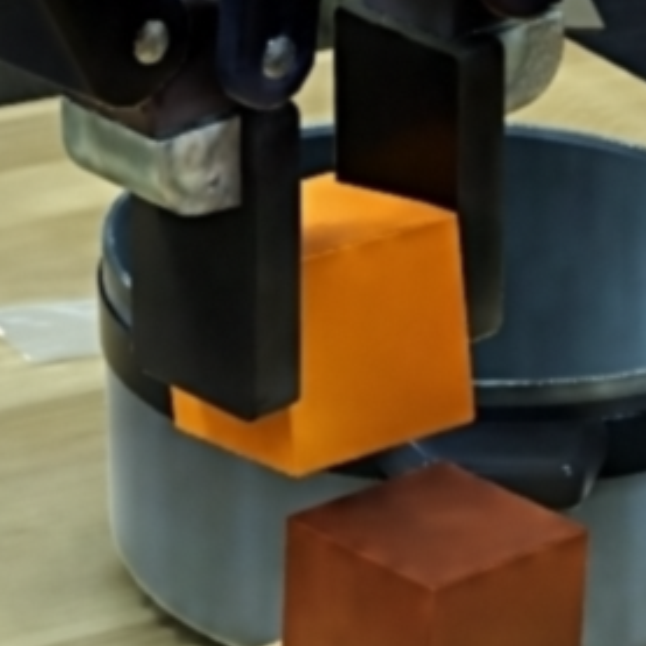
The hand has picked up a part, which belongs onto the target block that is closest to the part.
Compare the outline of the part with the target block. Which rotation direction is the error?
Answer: Clockwise

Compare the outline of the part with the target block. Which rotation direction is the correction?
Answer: Counterclockwise

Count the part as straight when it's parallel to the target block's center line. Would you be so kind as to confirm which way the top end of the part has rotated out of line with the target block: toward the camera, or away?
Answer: Away

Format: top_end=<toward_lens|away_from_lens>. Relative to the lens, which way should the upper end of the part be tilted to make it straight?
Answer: top_end=toward_lens

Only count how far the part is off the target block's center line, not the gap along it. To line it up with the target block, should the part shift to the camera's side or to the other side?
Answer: the camera's side

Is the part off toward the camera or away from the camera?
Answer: away from the camera

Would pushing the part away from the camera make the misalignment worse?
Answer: Yes

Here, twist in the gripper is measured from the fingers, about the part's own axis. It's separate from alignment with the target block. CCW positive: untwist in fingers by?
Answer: +7°

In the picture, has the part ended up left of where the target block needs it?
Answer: Yes

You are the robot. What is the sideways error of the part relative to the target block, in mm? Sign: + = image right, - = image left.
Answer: -14 mm

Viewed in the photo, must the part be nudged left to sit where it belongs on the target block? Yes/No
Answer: No

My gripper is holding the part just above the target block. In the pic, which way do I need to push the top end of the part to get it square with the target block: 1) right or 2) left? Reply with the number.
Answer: 1

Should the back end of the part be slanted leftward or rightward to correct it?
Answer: It should be slanted rightward.

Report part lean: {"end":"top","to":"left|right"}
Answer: {"end":"top","to":"left"}
